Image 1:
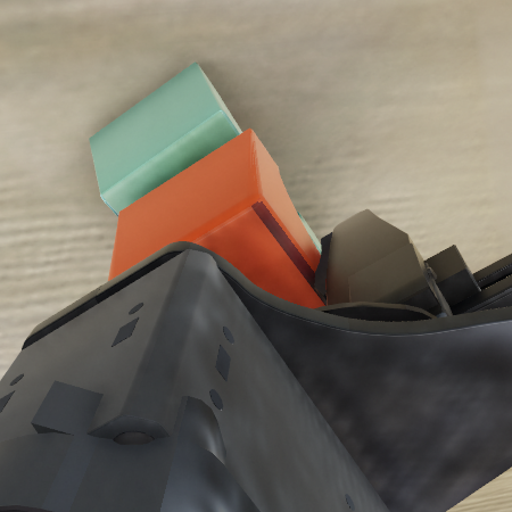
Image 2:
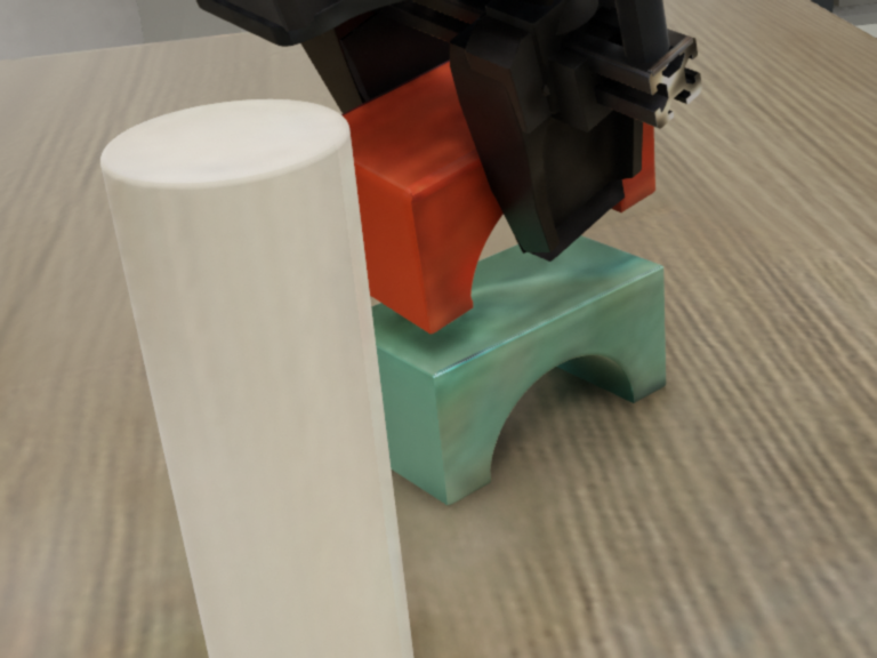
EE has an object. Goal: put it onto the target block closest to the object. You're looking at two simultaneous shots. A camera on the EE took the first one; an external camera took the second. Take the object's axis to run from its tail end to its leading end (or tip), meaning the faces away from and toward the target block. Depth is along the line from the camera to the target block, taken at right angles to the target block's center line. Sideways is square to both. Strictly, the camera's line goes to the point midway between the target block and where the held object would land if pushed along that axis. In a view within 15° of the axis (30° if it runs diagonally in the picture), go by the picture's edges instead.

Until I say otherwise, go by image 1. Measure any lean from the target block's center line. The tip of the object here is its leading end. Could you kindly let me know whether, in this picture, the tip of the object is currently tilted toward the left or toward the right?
The tip is tilted toward the right.
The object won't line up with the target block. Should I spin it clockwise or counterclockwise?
Spin it 2° clockwise.
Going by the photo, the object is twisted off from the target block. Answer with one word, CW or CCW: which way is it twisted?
CCW
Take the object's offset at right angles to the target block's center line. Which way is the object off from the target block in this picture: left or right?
right
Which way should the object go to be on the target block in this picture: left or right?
left
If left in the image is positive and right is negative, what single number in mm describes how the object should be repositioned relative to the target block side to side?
+3 mm
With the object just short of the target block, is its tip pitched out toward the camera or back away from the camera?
Back away from the camera
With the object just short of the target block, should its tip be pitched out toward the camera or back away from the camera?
Out toward the camera
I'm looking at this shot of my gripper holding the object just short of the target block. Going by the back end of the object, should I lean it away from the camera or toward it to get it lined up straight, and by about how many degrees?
Away from the camera, 6°
